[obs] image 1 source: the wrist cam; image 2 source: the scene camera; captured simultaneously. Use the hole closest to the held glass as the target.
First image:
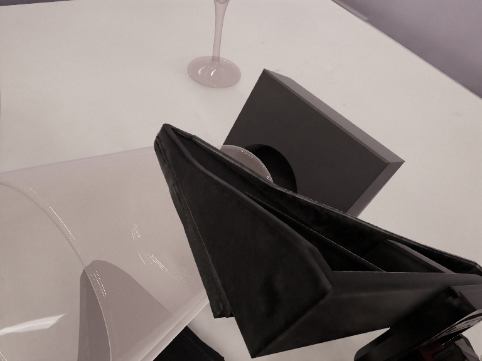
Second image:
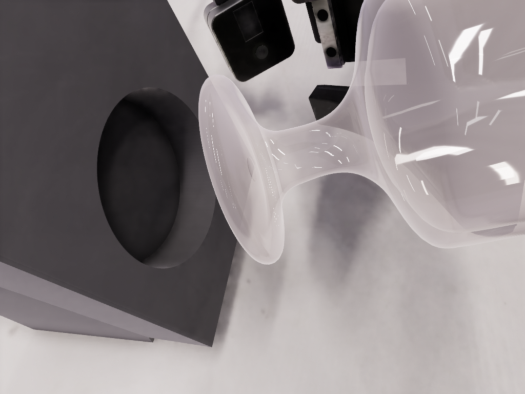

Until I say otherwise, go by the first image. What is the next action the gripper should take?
Swing the held glass's back end 10° toward the top of the picture and 11° away from the viewer, pivoting on its leading end. Then guide it straight in.
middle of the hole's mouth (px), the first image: (257, 188)
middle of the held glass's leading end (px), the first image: (231, 192)
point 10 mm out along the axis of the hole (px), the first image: (247, 190)
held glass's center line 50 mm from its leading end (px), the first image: (176, 221)
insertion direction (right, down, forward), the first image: [0.64, -0.07, 0.77]
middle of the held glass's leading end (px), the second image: (242, 172)
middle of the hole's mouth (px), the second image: (171, 178)
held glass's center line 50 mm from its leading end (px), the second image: (418, 119)
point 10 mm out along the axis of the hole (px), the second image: (197, 176)
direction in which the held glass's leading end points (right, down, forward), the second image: [-0.94, 0.26, 0.23]
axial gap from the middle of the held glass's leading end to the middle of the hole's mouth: 25.7 mm
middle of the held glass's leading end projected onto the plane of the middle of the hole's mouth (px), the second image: (171, 177)
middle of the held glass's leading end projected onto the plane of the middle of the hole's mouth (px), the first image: (257, 188)

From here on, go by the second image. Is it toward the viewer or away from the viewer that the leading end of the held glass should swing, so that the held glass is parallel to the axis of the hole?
away

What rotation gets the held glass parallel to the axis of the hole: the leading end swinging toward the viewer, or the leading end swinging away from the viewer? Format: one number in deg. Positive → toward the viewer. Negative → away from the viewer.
-9

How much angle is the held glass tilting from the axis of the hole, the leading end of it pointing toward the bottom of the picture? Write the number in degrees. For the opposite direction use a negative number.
+12

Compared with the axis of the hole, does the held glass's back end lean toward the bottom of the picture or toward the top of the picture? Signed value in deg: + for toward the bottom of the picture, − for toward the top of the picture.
-12
